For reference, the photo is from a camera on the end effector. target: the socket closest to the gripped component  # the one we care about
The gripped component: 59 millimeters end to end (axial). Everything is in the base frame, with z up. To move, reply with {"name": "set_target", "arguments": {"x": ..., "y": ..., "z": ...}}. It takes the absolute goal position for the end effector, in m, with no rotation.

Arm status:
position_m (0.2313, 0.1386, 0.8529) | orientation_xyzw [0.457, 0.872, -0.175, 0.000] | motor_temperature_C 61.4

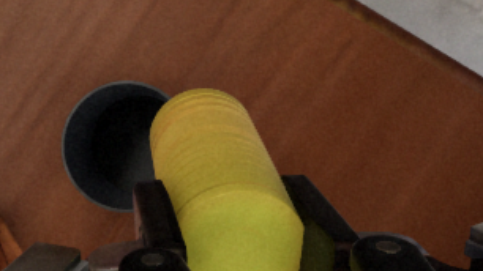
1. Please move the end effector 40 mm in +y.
{"name": "set_target", "arguments": {"x": 0.2313, "y": 0.1786, "z": 0.8529}}
